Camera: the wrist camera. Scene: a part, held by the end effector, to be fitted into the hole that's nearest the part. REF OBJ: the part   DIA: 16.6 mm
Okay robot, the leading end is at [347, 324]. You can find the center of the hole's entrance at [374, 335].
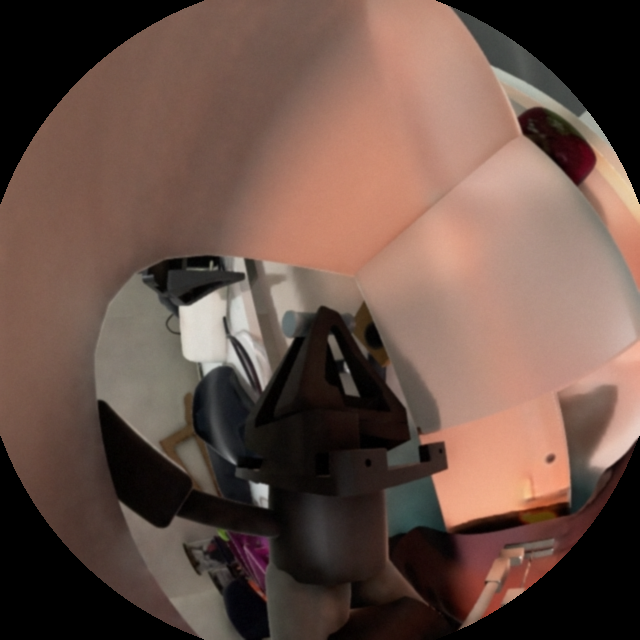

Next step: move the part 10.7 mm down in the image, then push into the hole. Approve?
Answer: Not yet. Tilt the part's tail end 2° down in the image, pivoting on its leading end. Then make that move, and push it straight in.
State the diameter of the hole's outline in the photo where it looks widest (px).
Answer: 23
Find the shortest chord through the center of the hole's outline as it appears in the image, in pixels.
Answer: 19
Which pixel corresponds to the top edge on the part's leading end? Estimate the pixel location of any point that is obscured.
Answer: [346, 312]
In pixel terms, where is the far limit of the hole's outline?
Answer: [365, 336]
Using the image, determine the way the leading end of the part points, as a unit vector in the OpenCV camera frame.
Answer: [0.76, 0.01, 0.65]
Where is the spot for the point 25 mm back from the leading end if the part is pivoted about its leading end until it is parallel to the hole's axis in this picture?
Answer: [321, 325]
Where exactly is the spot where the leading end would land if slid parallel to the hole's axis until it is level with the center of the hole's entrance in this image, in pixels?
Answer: [373, 322]
